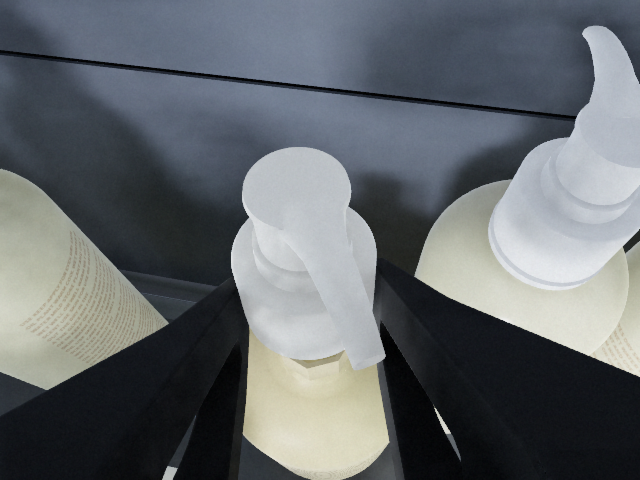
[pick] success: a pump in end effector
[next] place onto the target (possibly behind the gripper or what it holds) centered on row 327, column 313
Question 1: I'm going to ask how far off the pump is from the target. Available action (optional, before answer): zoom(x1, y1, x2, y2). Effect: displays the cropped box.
zoom(130, 90, 450, 410)
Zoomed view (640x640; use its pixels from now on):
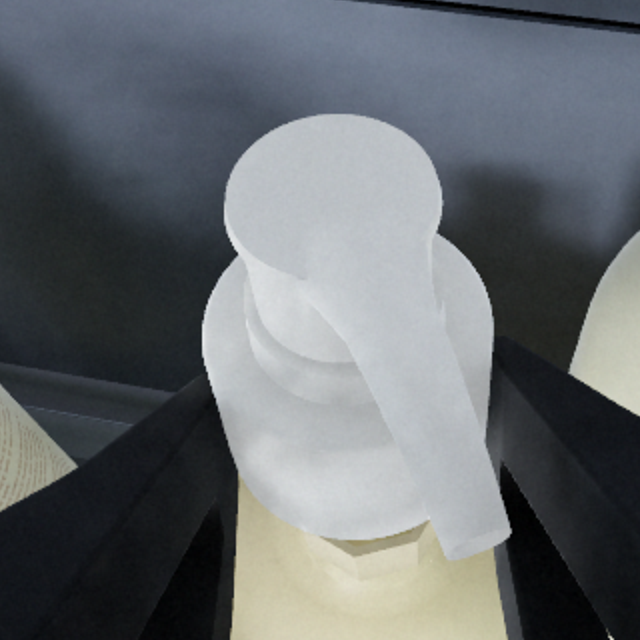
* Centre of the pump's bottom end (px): (357,416)
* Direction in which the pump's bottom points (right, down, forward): [0.04, 0.56, 0.83]
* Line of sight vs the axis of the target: 18°
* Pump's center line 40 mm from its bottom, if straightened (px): (327,237)
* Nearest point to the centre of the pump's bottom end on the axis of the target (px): (350,379)
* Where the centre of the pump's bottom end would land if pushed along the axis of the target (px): (372,506)
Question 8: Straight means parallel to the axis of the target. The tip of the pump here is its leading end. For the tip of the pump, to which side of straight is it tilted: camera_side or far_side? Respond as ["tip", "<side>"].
["tip", "camera_side"]
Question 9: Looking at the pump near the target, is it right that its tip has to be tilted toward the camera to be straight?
No
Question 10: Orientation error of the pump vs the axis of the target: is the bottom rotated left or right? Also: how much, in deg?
Left, 1°
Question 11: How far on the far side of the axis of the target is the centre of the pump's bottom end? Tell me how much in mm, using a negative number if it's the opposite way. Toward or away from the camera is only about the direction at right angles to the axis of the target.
-4.7
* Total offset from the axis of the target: 4.7 mm
